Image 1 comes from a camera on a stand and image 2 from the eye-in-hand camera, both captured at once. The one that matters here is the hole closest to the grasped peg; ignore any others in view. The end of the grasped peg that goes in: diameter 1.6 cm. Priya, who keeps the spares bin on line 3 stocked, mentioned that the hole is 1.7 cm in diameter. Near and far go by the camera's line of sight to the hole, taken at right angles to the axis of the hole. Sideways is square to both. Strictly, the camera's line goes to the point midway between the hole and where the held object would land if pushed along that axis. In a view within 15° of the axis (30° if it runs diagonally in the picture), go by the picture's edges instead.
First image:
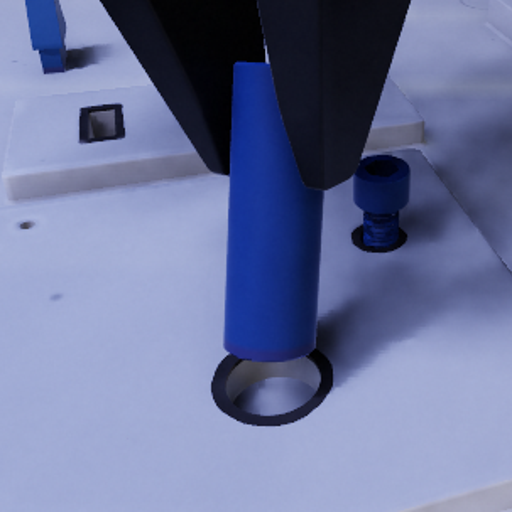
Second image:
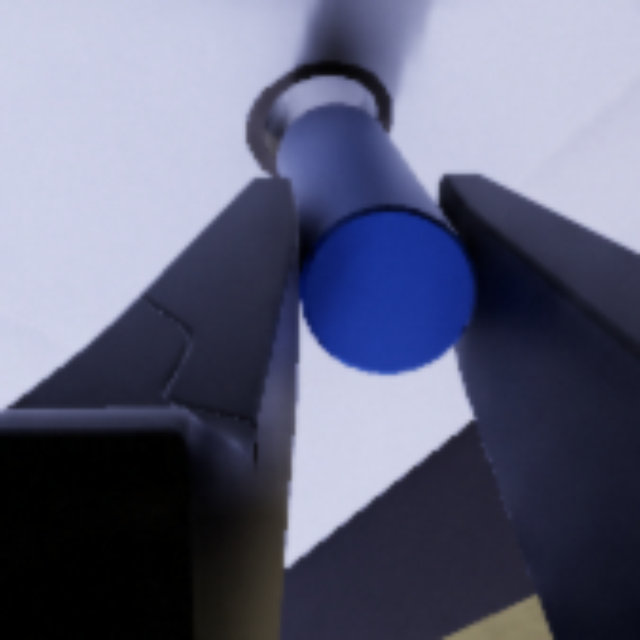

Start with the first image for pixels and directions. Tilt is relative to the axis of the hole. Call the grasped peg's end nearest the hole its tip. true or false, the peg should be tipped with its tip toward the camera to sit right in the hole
false
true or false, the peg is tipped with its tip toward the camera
true
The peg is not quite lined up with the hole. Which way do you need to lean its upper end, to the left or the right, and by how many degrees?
To the left, 7°
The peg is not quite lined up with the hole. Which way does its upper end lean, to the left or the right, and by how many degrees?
To the right, 7°
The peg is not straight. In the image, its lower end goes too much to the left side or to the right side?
left
